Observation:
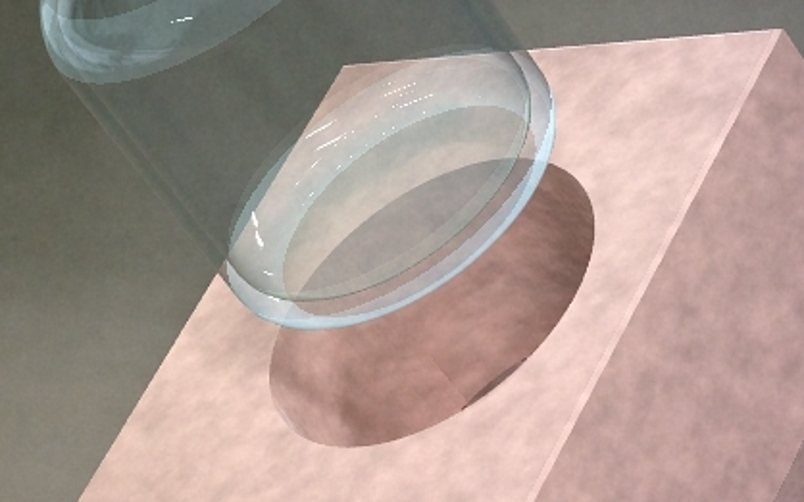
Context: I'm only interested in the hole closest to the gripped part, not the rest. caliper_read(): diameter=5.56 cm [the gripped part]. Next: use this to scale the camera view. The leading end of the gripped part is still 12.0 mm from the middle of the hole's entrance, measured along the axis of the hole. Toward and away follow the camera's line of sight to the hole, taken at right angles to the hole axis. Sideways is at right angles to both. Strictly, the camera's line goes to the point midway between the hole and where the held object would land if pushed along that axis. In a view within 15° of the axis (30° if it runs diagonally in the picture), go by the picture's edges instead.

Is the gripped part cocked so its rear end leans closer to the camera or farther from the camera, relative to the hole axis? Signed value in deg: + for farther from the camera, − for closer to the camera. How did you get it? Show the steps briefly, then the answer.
If it were straight, the gripped part would be seen about 58° from end-on
It's seen about 60° from end-on
Its rear end leans 60 - 58 = 2° farther from the camera, so its leading end points closer to the camera
=> 2
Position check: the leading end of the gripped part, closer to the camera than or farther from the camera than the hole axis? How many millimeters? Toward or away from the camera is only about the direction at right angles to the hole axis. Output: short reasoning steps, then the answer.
Leading end at [407, 209], hole at [428, 298]
Gap along the axis ≈ 12.0 mm
Pushed straight in, it lands at [449, 262]
Its miss has a component of 15.3 px farther from the camera
Scale that way ≈ 3.71 px/mm
Offset = 15.3 / 3.71 = 4.1 mm
=> farther, 4.1 mm
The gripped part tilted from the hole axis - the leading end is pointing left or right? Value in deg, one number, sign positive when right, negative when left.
-1
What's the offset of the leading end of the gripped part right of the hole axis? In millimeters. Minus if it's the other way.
5.8
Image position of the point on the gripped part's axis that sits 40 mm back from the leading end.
[261, 12]
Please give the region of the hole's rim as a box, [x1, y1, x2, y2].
[269, 158, 594, 447]
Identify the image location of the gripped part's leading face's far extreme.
[355, 145]
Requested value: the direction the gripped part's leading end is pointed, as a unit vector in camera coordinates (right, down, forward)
[0.52, 0.68, 0.51]
